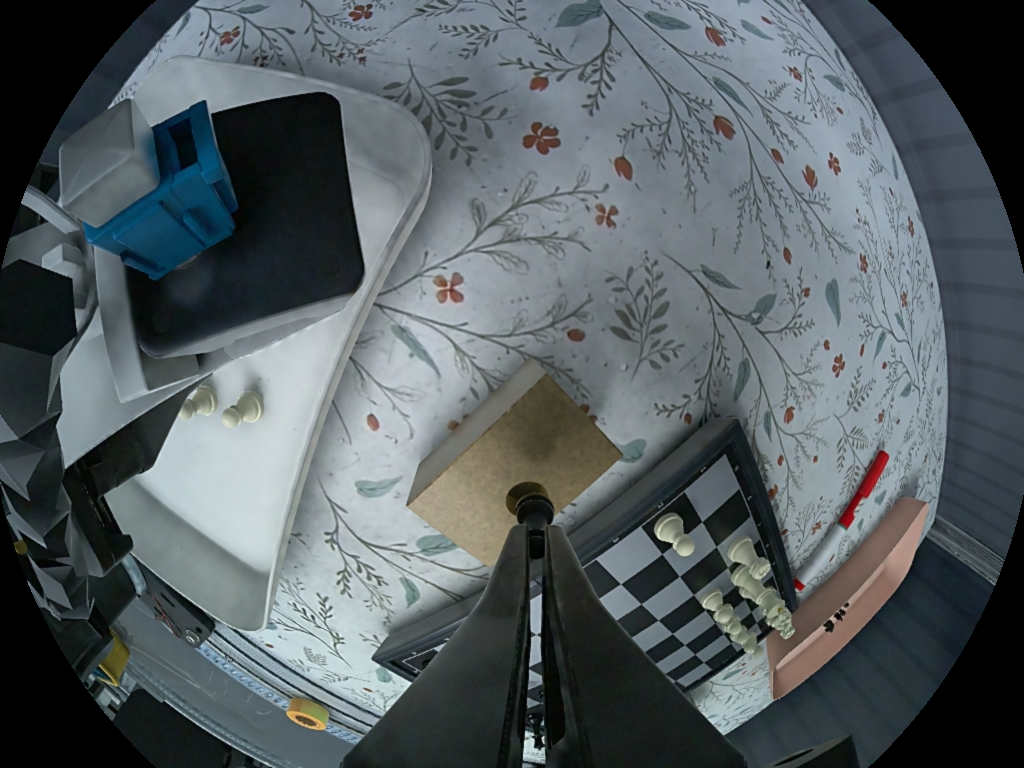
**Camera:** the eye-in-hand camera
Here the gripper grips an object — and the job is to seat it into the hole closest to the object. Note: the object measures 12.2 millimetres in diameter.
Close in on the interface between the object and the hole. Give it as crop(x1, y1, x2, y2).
crop(430, 380, 620, 570)
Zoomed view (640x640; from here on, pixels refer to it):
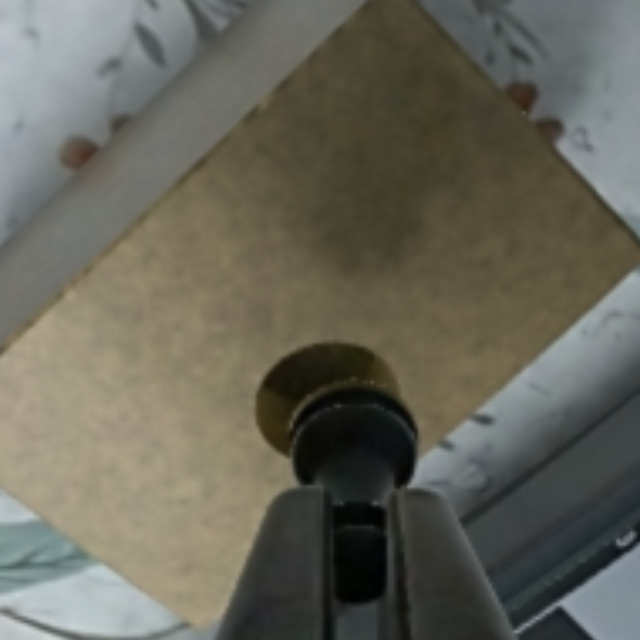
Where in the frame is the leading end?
(353, 432)
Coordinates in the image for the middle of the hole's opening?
(327, 405)
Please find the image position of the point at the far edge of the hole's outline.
(343, 462)
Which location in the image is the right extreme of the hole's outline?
(398, 385)
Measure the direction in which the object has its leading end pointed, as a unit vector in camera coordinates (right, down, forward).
[0.04, -0.22, 0.98]
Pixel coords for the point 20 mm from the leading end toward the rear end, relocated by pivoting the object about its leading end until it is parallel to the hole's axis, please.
(390, 561)
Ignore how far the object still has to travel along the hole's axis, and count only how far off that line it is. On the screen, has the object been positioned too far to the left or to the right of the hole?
It has been positioned too far to the right.
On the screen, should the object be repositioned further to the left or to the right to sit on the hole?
It should be repositioned further to the left.
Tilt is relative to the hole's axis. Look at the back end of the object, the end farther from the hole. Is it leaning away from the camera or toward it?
Toward it
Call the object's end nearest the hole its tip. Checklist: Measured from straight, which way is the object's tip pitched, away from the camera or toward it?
The tip is pitched 3° away from the camera.
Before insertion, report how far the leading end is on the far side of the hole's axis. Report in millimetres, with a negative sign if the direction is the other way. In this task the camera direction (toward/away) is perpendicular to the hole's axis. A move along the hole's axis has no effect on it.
-8
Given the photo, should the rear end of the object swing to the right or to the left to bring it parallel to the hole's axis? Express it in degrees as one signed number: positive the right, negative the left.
+7
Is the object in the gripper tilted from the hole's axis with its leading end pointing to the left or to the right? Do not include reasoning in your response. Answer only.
right
